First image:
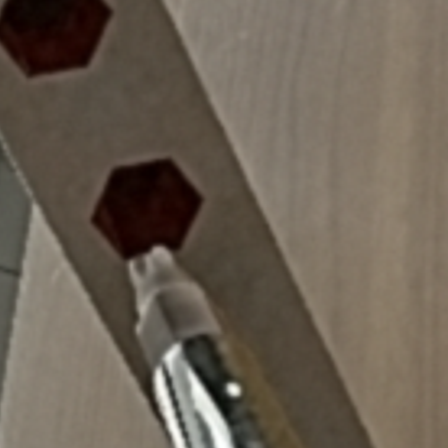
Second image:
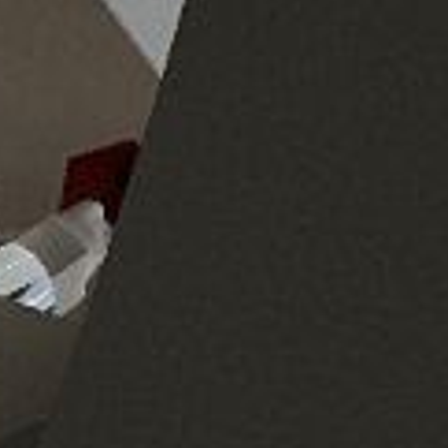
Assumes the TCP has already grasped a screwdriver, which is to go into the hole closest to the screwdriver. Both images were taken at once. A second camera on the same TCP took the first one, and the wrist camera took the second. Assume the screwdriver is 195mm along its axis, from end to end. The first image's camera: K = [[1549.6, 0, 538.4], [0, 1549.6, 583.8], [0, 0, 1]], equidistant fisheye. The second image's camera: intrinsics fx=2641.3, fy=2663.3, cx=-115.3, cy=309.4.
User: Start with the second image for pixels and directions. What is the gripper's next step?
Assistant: Shift the screwdriver 1.4 mm left and 1.1 mm down in the image. Then guide it straight in.
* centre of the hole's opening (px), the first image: (147, 209)
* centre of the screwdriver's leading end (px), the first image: (150, 259)
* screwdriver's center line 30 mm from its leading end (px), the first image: (220, 411)
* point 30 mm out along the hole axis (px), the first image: (207, 335)
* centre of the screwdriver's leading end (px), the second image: (98, 224)
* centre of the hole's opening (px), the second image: (119, 205)
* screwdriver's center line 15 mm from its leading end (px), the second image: (40, 267)
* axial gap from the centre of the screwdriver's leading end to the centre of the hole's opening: 11.3 mm
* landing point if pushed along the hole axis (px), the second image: (136, 194)
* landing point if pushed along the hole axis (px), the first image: (131, 217)
